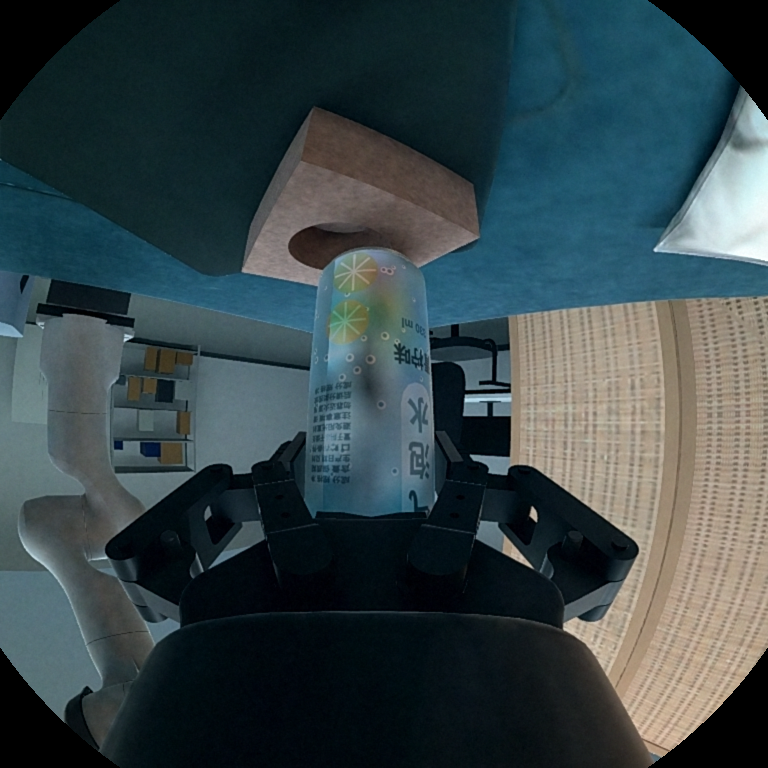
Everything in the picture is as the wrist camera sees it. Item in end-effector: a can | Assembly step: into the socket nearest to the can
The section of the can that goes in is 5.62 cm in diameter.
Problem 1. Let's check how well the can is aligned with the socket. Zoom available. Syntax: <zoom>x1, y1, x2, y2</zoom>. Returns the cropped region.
<zoom>180, 100, 610, 530</zoom>
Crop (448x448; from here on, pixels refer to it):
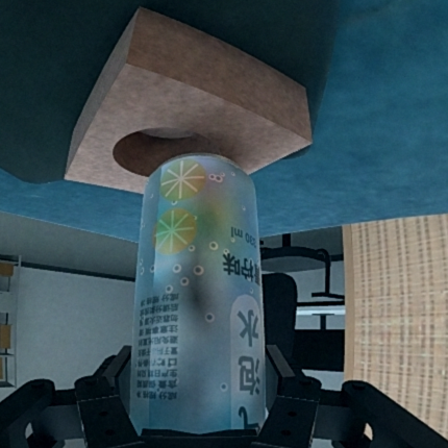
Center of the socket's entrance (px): (166, 157)
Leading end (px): (199, 182)
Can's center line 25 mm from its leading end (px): (198, 224)
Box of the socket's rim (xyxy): [112, 127, 220, 179]
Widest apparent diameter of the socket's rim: 108 px
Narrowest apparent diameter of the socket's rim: 52 px
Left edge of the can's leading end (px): (151, 180)
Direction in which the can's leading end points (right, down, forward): [0.00, -0.96, 0.29]
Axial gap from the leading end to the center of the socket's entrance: 14.5 mm
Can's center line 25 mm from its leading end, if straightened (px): (198, 228)
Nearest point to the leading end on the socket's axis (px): (164, 181)
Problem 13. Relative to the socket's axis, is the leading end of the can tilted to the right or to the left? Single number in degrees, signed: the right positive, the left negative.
0
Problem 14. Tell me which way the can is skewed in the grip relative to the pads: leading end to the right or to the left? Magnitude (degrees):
0°
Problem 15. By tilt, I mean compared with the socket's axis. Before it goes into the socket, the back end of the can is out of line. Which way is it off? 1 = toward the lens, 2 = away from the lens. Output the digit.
1
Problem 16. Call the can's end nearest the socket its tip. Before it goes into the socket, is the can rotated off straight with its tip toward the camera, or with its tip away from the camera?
It's rotated with its tip away from the camera.
